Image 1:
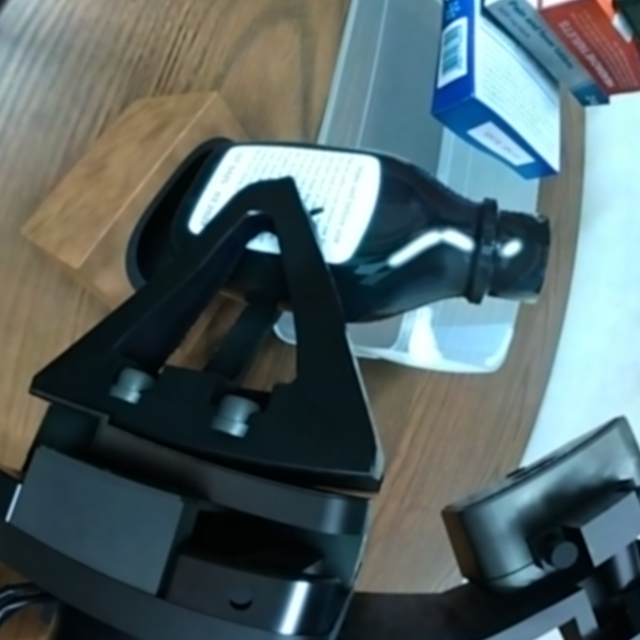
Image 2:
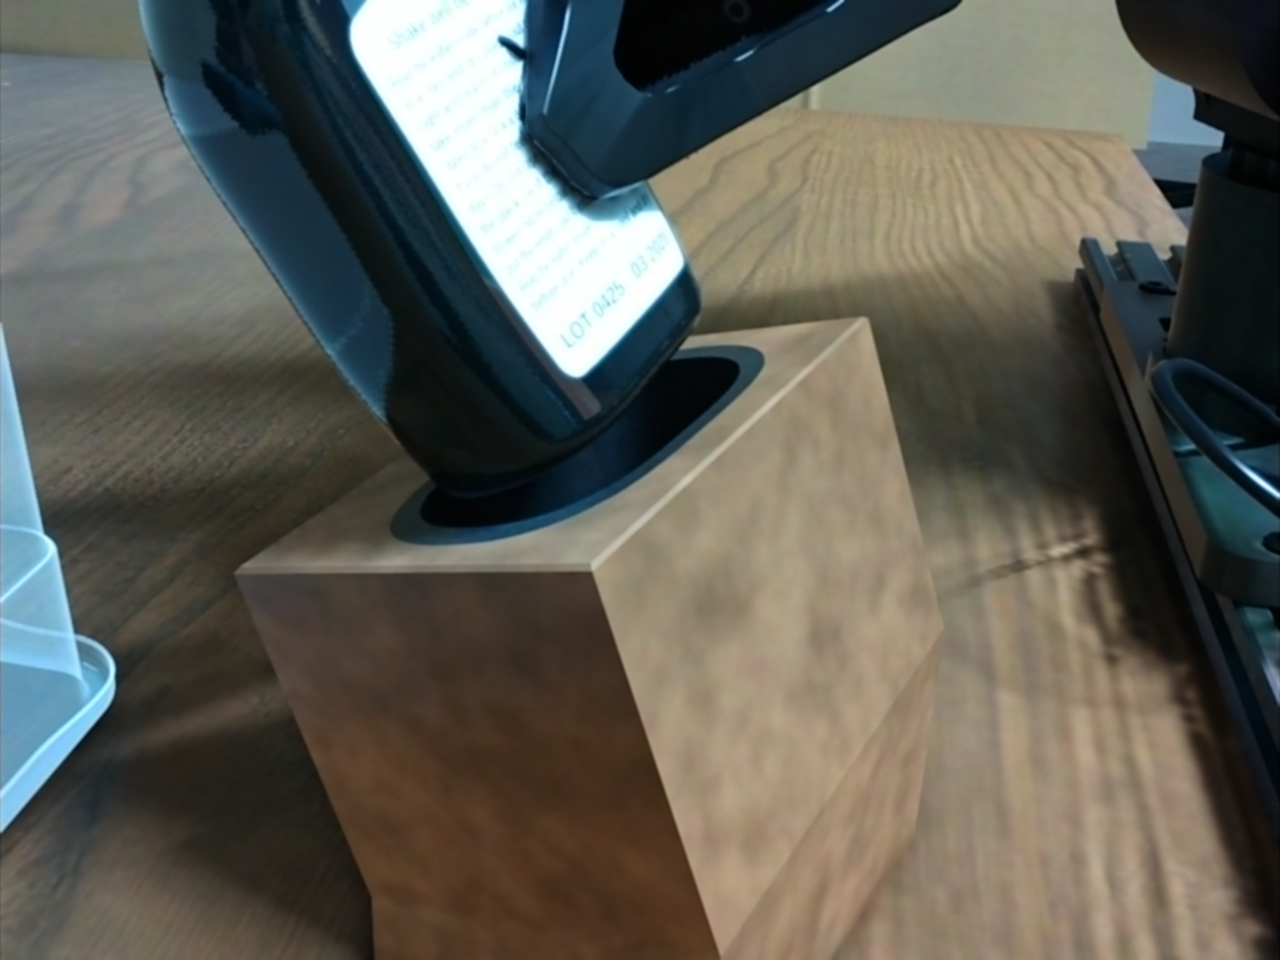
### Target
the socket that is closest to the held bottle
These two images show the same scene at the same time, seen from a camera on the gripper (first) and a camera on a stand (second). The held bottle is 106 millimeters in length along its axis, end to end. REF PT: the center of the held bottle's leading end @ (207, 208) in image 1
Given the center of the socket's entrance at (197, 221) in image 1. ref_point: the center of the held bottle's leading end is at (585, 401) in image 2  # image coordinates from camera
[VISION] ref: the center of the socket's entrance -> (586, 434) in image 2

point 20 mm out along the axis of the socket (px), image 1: (236, 230)
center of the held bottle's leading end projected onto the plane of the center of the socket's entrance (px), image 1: (195, 205)
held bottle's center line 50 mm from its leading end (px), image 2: (376, 78)
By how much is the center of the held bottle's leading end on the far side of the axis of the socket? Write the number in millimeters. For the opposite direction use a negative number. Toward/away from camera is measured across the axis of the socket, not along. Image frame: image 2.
-5.4
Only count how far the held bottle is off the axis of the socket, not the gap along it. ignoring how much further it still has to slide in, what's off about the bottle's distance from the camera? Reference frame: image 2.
it's too close
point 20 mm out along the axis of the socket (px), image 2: (544, 301)
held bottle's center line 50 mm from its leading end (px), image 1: (349, 232)
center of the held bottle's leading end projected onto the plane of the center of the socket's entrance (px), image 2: (598, 442)
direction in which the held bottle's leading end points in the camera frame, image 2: [0.52, 0.80, 0.32]
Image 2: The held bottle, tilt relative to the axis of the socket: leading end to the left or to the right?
right
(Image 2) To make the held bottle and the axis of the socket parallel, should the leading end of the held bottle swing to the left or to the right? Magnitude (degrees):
left, 15°
